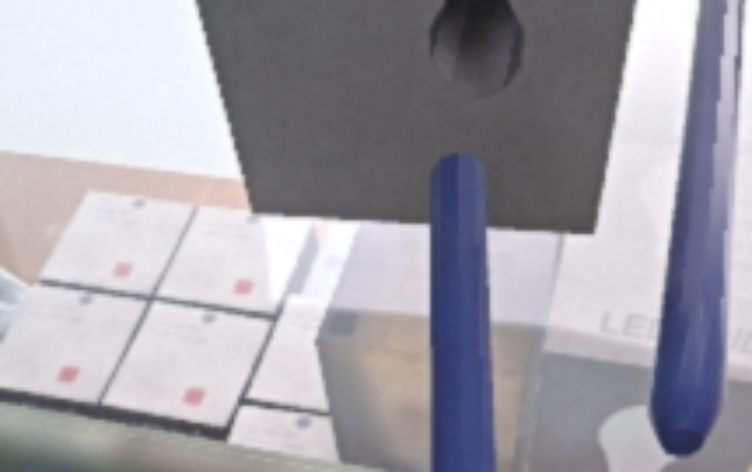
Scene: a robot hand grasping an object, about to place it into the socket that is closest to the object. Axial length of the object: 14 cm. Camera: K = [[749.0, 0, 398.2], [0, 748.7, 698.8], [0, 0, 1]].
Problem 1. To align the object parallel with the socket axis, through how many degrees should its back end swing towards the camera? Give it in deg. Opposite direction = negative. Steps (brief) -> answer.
Leading end at (457, 177)
30 mm back along its center line: (461, 369)
If it were straight, that would be at (420, 336)
The difference has a component of 27.0 px further from the camera
At about 5.89 px/mm, that's 27.0 / 5.89 = 4.6 mm
Its back end leans asin(4.6 / 30) = 9° that way, so its leading end points nearer to the camera
=> +9
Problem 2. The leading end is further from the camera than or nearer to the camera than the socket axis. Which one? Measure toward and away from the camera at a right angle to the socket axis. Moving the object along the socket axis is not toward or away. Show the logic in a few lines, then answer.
Leading end at (457, 177), socket at (476, 47)
Gap along the axis ≈ 20.0 mm
Pushed straight in, it lands at (478, 87)
Its miss has a component of 37.8 px further from the camera
Scale that way ≈ 7.65 px/mm
Offset = 37.8 / 7.65 = 4.9 mm
=> further
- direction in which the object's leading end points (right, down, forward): [0.00, -0.99, 0.17]
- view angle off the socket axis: 29 degrees
